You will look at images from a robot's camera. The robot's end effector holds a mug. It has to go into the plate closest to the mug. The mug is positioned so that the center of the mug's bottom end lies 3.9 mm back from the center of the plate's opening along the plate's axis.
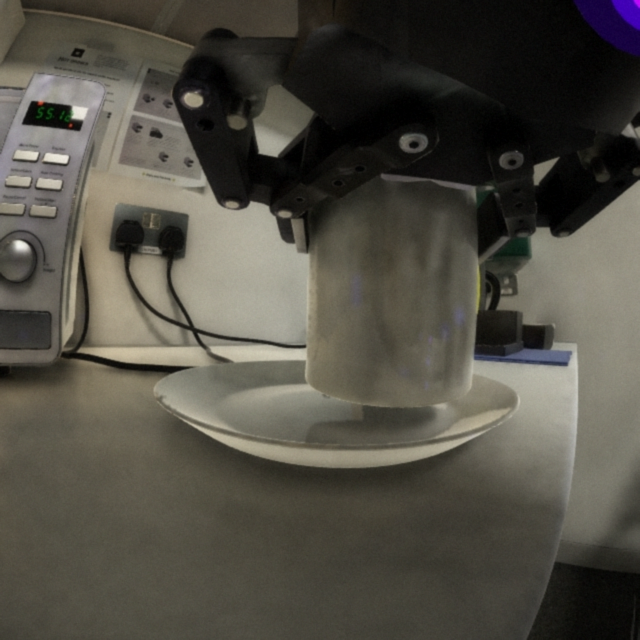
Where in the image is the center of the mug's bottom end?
(388,379)
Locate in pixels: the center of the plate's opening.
(337,380)
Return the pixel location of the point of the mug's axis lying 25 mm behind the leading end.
(391,329)
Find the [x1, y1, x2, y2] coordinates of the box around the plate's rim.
[159, 360, 513, 443]
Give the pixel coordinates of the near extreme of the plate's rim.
(307,441)
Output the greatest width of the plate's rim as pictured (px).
354
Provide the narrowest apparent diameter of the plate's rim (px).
82
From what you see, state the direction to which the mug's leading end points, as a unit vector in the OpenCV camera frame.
[-0.02, 1.00, 0.08]
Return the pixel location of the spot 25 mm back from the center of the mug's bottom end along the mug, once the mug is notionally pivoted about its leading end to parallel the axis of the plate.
(390,329)
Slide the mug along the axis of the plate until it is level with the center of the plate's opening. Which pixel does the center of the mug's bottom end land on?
(388,387)
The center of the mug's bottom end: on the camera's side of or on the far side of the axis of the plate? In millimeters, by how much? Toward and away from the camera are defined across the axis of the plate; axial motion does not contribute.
Can't tell exactly from this view: somewhere between 23.0 mm to the camera's side and 11.0 mm to the camera's side. A closer look or another angle would help.
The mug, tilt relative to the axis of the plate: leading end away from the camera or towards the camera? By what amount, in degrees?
5 degrees away
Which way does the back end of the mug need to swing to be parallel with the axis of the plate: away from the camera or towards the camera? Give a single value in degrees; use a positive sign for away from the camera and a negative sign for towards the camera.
+5
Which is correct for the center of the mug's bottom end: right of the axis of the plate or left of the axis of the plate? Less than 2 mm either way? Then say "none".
right
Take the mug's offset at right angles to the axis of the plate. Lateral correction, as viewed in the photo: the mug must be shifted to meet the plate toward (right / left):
Left
